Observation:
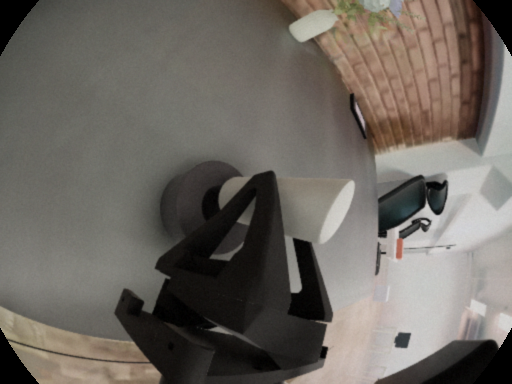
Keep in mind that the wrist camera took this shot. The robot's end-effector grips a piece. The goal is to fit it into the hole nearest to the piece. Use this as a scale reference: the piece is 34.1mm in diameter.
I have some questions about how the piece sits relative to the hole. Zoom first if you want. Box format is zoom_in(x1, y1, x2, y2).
zoom_in(160, 80, 400, 320)
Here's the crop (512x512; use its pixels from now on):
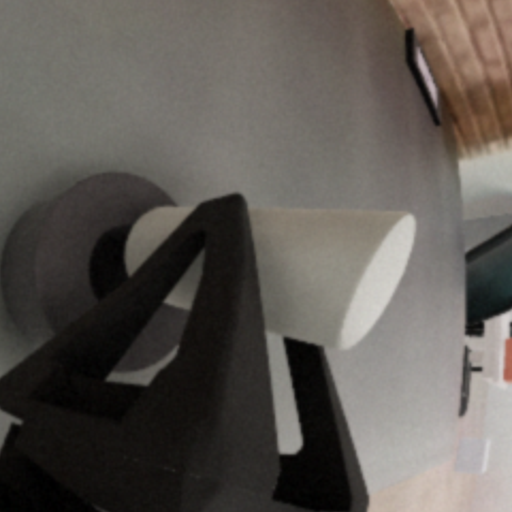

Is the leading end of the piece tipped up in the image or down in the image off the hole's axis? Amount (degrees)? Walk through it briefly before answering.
Leading end at (162, 253)
50 mm back along its center line: (270, 269)
If it were straight, that would be at (275, 237)
The difference has a component of 30.5 px down in the image
At about 3.55 px/mm, that's 30.5 / 3.55 = 8.6 mm
Its tail end leans asin(8.6 / 50) = 10° that way, so its leading end points up in the image
So: Up, 10°

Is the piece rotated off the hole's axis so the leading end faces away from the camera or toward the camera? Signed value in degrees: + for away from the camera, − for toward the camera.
4

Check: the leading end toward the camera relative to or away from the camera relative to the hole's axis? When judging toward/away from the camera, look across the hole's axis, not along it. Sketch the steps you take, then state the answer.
Leading end at (162, 253), hole at (130, 271)
Gap along the axis ≈ 9.7 mm
Pushed straight in, it lands at (146, 255)
Its miss has a component of 18.5 px away from the camera
Scale that way ≈ 2.13 px/mm
Offset = 18.5 / 2.13 = 8.7 mm
So: Away

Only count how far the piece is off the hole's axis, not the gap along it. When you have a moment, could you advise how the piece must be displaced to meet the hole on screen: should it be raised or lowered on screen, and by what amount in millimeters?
Lowered, 5.1 mm

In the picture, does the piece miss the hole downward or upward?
It misses upward in the picture.
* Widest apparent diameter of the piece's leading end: 93 px
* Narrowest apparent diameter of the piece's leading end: 74 px
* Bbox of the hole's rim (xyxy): [89, 224, 166, 318]
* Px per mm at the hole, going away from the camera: 2.2
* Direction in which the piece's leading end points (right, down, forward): [-0.67, -0.06, 0.74]
